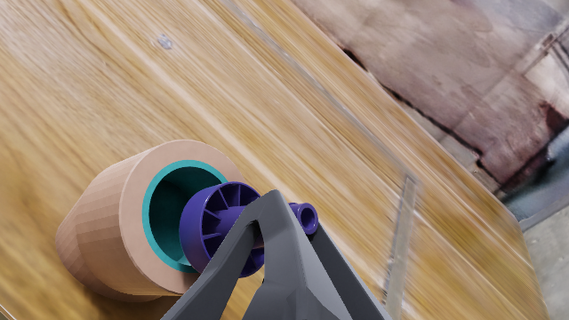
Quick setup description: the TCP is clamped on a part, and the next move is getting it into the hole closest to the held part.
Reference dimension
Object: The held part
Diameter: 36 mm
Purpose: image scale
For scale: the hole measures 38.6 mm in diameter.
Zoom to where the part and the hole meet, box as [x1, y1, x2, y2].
[110, 60, 370, 320]
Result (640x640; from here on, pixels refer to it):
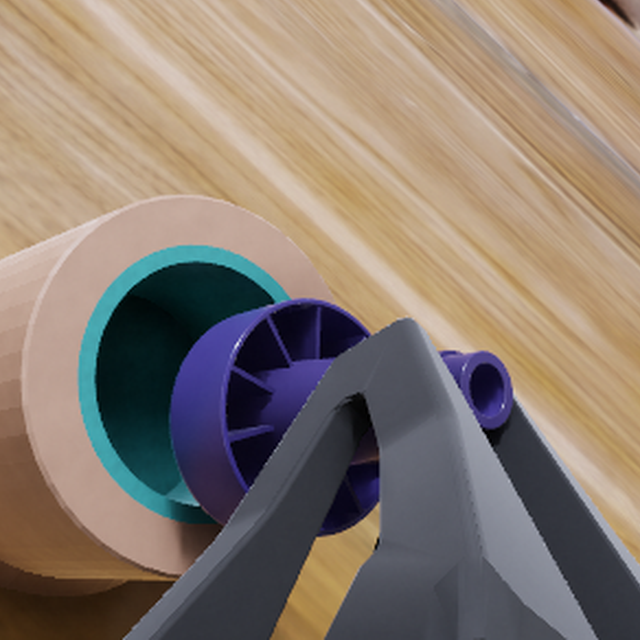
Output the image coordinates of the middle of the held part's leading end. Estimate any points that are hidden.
(254, 424)
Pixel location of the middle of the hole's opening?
(207, 381)
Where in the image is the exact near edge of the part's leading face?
(165, 441)
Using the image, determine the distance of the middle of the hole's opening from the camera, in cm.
20.2 cm
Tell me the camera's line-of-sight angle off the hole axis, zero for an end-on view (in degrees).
32
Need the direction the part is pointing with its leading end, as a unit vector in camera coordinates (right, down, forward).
[-0.72, 0.19, 0.67]
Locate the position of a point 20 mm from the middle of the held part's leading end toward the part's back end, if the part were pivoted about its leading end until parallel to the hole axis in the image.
(330, 413)
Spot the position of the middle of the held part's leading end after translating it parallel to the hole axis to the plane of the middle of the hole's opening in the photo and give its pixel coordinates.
(247, 425)
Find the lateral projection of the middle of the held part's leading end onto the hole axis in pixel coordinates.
(214, 380)
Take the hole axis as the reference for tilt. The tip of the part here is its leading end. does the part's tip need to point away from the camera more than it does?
yes
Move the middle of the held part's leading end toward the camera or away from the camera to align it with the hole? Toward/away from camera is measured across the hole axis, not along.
toward
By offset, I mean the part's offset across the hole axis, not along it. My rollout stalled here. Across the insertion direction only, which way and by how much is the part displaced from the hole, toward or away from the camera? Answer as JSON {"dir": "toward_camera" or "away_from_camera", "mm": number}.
{"dir": "away_from_camera", "mm": 6.2}
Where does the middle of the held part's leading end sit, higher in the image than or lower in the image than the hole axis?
lower
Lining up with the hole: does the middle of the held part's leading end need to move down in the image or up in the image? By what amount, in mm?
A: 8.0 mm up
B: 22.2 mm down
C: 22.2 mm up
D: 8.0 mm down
A
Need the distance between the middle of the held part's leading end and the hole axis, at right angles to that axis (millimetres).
10.1
